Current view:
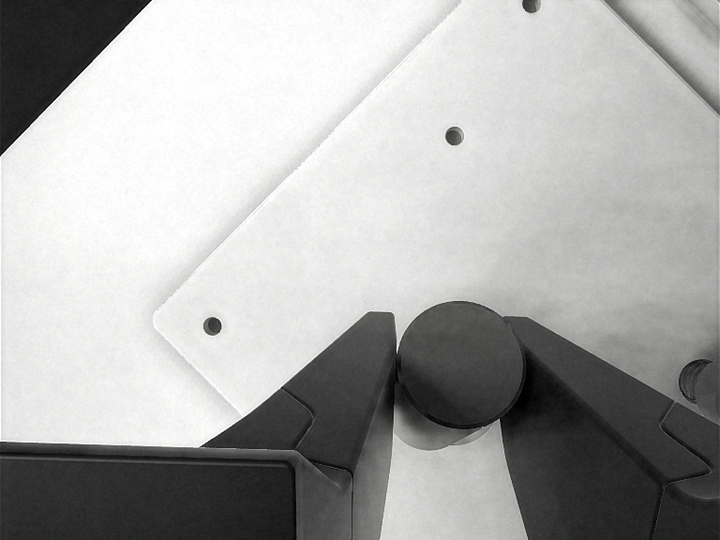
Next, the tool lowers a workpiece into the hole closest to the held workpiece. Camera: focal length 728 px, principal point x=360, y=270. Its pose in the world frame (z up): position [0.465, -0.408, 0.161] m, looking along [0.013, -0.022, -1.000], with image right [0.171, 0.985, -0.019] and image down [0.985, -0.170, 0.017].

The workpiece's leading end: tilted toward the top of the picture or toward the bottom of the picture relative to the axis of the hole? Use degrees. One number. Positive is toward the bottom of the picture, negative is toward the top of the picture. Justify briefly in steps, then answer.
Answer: Leading end at x=428, y=406
30 mm back along its center line: x=445, y=384
If it were straight, that would be at x=443, y=448
The difference has a component of 61.9 px toward the top of the picture
At about 6.72 px/mm, that's 61.9 / 6.72 = 9.2 mm
Its rear end leans asin(9.2 / 30) = 18° that way, so its leading end points toward the bottom of the picture
=> 18
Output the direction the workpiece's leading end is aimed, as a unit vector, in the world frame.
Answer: [0.30, -0.07, -0.95]
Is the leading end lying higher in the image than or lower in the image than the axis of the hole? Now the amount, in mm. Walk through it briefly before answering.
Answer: Leading end at x=428, y=406, hole at x=455, y=402
Gap along the axis ≈ 8.7 mm
Pushed straight in, it lands at x=424, y=397
Its miss has a component of 4.2 px toward the top of the picture
Scale that way ≈ 4.98 px/mm
Offset = 4.2 / 4.98 = 0.8 mm
=> 0.8 mm higher
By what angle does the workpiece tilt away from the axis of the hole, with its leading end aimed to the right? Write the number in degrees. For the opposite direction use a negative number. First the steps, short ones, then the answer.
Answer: Leading end at x=428, y=406
30 mm back along its center line: x=445, y=384
If it were straight, that would be at x=443, y=448
The difference has a component of 2.7 px to the right
At about 6.76 px/mm, that's 2.7 / 6.76 = 0.4 mm
Its rear end leans asin(0.4 / 30) = 1° that way, so its leading end points to the left
=> -1
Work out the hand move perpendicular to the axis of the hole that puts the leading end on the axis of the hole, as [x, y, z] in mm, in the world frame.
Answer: [1.9, 5.8, 0.0]
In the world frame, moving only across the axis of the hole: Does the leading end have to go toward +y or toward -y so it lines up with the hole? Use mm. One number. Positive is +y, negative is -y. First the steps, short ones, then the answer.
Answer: Move to the right ≈ 6.0 mm, along [0.17, 0.99, 0.00]
Move toward the bottom of the picture ≈ 0.8 mm, along [0.99, -0.17, 0.00]
y: 6.0 × 0.99 + 0.8 × -0.17 = 5.8 mm
=> 5.8
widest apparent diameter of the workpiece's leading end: 87 px
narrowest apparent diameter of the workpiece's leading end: 84 px
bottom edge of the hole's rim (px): x=454, y=445
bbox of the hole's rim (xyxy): [412, 359, 498, 444]
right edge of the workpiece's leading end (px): x=470, y=407
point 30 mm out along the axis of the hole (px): x=476, y=439
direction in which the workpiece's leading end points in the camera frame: [0.00, 0.29, 0.96]
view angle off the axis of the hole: 13 degrees
